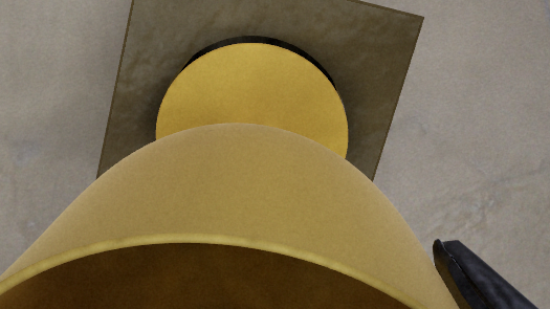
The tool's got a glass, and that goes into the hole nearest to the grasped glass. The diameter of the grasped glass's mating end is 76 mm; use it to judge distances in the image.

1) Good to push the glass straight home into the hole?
Not yet. Tilt the glass's back end 3° toward the top of the picture, pivoting on its leading end. Then guide it straight in.

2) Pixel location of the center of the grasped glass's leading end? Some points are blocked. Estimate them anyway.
(251,137)

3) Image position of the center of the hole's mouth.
(251,130)

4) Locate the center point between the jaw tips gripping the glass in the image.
(226,284)

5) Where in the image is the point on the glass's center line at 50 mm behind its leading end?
(248,184)

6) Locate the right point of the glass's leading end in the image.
(347,138)

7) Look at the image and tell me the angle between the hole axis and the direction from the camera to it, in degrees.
14°

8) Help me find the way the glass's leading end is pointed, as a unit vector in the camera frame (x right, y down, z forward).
[0.05, -0.27, 0.96]

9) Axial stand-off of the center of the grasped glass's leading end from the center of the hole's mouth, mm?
Hard to tell from nearly end-on: probably 0 to 22 mm. A look from the side would settle it.

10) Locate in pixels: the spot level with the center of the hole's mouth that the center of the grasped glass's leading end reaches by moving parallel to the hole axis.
(252,129)

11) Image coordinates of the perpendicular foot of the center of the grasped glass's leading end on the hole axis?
(249,138)
